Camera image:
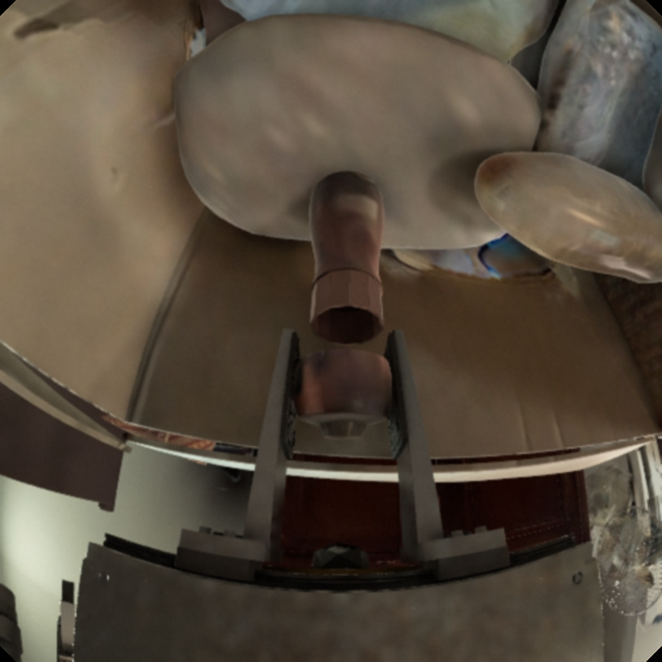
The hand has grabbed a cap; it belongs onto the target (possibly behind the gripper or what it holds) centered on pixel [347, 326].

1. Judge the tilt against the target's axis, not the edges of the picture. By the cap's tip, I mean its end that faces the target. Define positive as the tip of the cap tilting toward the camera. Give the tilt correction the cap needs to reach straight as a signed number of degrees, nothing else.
-8

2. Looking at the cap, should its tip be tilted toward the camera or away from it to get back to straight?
away

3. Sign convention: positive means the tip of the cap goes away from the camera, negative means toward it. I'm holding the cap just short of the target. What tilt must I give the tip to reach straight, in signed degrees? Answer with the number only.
8

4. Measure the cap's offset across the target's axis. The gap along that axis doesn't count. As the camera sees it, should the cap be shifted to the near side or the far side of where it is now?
the far side

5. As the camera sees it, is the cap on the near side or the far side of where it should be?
the near side

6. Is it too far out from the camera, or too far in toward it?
Too far in toward the camera, 1.9 mm.

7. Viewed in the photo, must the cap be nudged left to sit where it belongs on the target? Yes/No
No

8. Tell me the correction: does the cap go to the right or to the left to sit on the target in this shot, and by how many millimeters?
To the right, 1.6 millimeters

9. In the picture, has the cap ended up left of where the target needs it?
Yes
